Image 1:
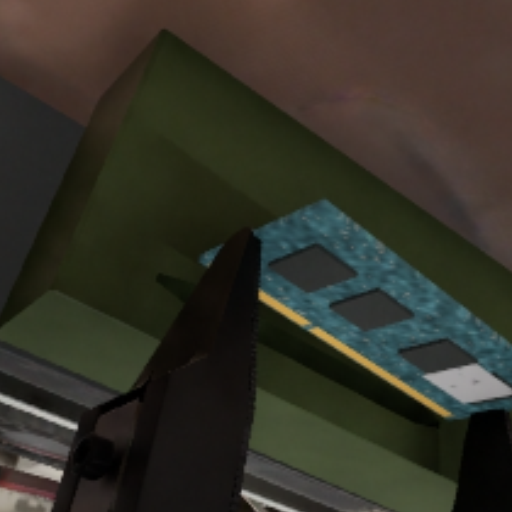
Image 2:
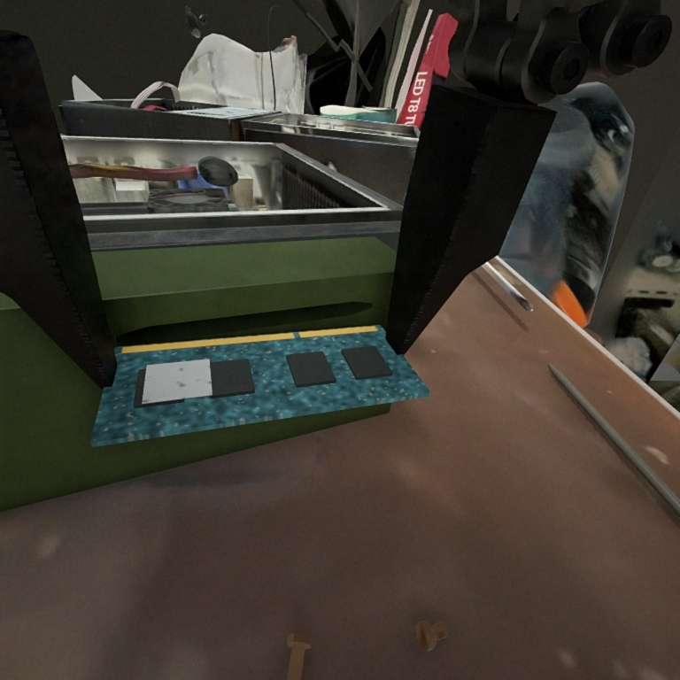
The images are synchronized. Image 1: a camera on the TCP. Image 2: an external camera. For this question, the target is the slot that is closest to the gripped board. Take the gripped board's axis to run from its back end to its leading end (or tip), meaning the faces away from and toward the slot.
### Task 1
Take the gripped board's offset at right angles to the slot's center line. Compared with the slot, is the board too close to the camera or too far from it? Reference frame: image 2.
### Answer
Too far

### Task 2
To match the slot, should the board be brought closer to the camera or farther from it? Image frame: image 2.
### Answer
Closer

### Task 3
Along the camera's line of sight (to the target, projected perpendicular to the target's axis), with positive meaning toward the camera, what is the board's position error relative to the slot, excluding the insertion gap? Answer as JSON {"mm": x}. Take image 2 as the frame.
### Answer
{"mm": -0.9}

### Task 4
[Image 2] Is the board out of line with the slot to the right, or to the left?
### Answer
left

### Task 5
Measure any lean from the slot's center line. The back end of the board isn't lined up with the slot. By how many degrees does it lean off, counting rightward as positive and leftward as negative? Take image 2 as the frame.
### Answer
-6°

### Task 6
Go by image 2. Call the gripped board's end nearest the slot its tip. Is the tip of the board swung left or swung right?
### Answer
It's swung right.

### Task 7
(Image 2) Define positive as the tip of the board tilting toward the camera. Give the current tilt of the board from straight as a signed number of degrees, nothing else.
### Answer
-2

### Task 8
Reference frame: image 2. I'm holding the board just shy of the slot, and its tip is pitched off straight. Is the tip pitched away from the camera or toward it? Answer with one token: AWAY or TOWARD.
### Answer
AWAY

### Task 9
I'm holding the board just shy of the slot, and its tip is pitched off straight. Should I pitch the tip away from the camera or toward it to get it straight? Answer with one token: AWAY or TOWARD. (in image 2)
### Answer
TOWARD
